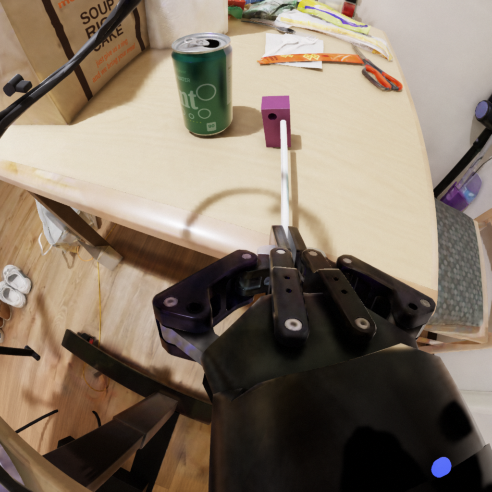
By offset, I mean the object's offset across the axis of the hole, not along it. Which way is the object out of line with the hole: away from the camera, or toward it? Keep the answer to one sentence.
It is out of line away from the camera.
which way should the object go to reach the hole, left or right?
left
